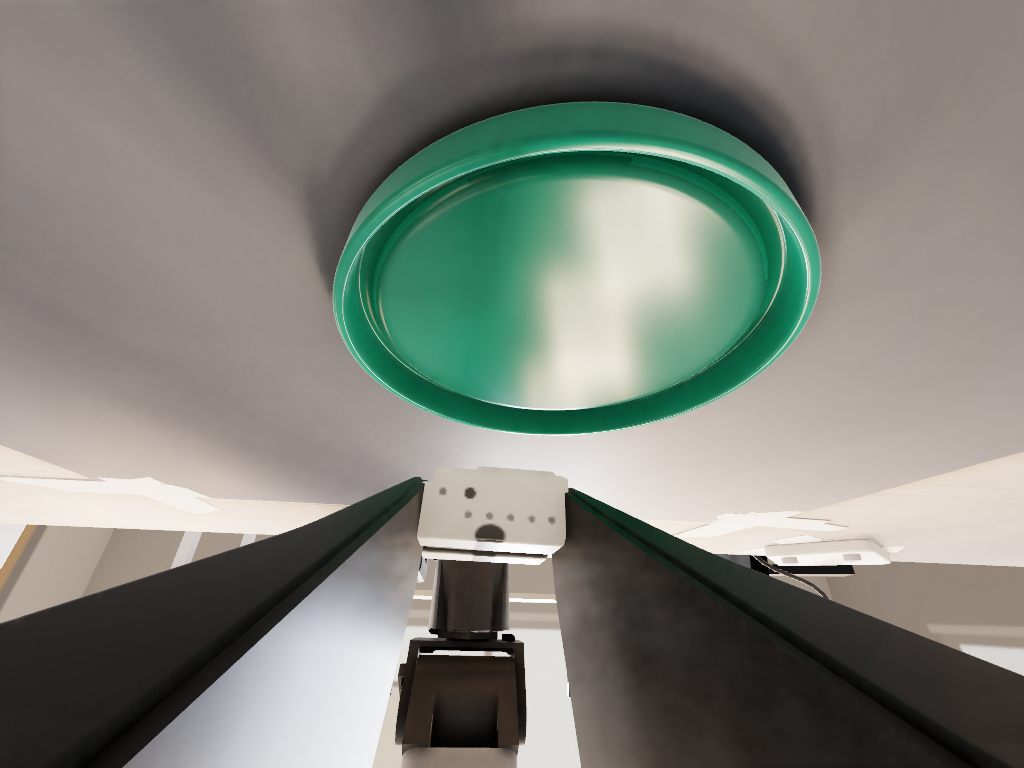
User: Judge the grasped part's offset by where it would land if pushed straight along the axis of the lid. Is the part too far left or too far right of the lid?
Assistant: left
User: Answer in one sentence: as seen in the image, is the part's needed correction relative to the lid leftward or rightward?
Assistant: Its needed correction is rightward.
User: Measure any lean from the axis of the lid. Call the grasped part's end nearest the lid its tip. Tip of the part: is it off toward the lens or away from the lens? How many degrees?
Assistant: Away from the lens, 2.3°
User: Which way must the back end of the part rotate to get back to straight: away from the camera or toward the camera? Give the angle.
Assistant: Away from the camera, 2.3°
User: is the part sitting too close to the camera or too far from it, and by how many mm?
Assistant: too far from the camera, 7.2 mm
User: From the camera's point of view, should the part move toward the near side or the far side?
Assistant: Toward the near side.
